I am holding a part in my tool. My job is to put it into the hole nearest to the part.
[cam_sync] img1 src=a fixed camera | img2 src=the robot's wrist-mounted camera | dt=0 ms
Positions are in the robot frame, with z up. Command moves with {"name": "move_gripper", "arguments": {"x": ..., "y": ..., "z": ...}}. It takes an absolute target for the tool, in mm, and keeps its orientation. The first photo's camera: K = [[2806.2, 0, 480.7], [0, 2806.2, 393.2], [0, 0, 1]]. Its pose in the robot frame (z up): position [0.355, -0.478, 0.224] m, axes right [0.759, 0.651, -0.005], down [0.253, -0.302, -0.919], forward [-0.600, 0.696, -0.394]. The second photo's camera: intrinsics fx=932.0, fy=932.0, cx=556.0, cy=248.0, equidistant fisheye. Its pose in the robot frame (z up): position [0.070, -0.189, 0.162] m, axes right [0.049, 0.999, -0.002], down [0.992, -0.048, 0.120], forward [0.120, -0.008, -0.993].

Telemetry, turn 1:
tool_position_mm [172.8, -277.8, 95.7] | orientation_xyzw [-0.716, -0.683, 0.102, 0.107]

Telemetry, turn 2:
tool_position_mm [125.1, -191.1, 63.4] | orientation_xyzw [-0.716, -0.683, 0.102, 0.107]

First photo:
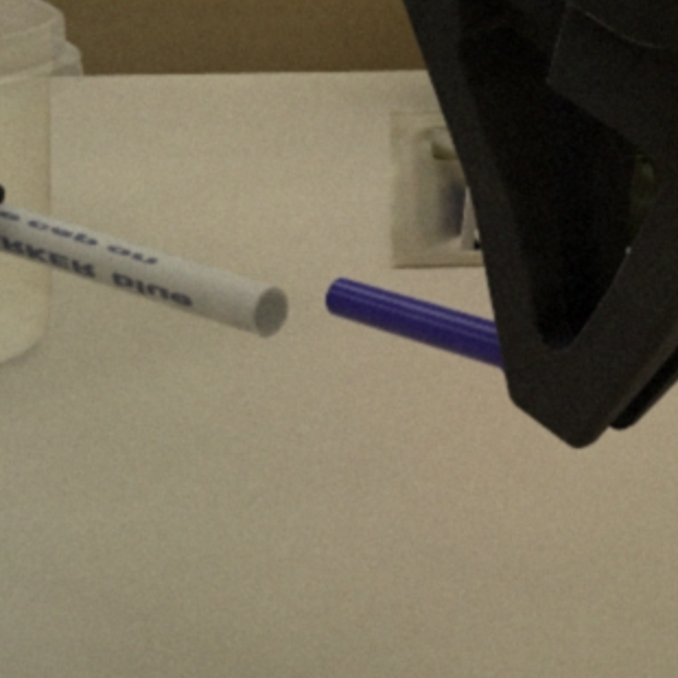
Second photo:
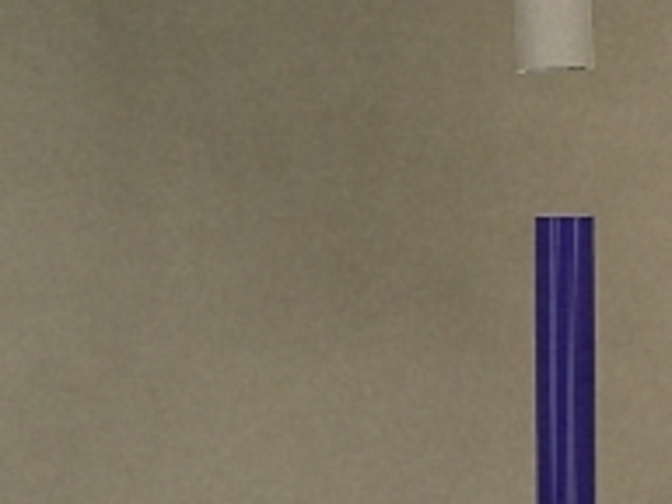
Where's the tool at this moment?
[125.1, -191.1, 63.4]
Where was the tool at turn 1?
[172.8, -277.8, 95.7]
